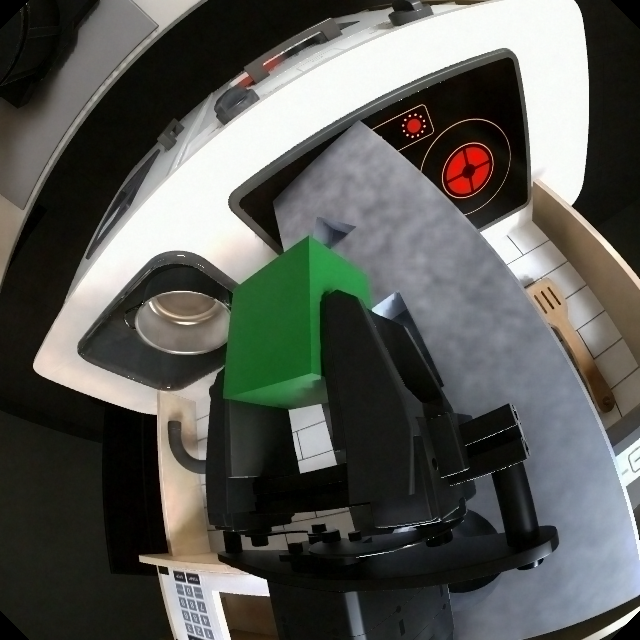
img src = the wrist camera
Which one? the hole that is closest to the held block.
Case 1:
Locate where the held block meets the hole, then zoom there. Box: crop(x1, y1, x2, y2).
crop(170, 180, 510, 520)
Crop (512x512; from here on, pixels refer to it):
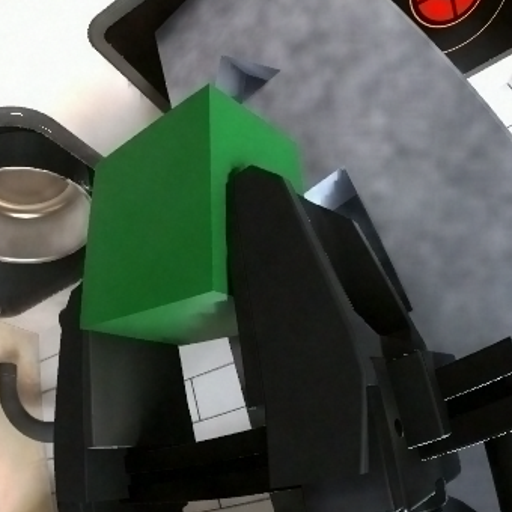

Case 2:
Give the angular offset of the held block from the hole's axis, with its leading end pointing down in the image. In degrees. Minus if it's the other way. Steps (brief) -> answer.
Leading end at [237, 249]
20 mm back along its center line: [166, 222]
If it were straight, that would be at [167, 223]
The difference has a component of 0.1 px up in the image
At about 5.31 px/mm, that's 0.1 / 5.31 = 0.0 mm
Its rear end leans asin(0.0 / 20) = 0° that way
Answer: 0

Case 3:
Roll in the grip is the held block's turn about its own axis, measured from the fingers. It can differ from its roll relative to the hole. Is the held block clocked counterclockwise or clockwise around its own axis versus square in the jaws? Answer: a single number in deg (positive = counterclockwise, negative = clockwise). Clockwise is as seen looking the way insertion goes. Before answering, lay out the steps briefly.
Across its leading end, its midline runs from [233, 175] to [240, 334]
Square in the fingers, that would run from [223, 181] to [253, 330]
So it's rolled about 10° clockwise
Answer: -10

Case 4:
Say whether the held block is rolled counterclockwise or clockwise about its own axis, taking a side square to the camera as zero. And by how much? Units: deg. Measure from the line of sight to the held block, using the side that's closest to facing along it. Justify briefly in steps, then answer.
Across its leading end, its midline runs from [233, 175] to [240, 334]
Square to the camera, that would run from [266, 169] to [206, 328]
So it's rolled about 31° counterclockwise
Answer: Counterclockwise, 31 deg

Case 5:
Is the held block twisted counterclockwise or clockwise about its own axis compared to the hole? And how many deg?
Clockwise, 15 deg

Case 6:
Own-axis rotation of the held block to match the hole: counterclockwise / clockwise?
Counterclockwise

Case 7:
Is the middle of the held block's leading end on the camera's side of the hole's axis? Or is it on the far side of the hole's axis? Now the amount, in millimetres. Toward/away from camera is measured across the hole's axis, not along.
Far side, 2.3 mm

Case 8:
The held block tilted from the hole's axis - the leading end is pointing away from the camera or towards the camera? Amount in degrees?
Towards, 1 deg
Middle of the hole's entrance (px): [308, 274]
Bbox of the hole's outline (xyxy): [229, 165, 412, 383]
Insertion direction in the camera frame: [0.67, 0.30, 0.68]
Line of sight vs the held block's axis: 45 deg
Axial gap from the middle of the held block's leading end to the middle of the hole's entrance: 25.6 mm
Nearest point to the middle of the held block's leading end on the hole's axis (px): [244, 250]
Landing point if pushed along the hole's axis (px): [301, 273]
